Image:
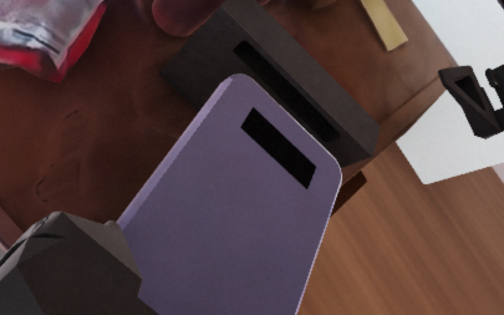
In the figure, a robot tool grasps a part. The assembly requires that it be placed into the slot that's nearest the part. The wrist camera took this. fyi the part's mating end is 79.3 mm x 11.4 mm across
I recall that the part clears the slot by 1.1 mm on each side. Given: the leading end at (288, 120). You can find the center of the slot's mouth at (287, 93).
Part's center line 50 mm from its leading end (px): (246, 200)
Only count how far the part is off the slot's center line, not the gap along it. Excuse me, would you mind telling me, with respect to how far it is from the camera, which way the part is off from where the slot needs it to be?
Too near the camera
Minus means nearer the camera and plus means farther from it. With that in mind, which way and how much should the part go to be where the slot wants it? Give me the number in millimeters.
+9.2 mm
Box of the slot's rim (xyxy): [231, 38, 343, 143]
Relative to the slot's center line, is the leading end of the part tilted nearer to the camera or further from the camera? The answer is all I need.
Nearer
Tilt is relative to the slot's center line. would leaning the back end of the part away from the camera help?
no
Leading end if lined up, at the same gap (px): (270, 123)
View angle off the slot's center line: 43.3°
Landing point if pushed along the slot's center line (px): (304, 89)
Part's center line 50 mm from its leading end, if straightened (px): (249, 196)
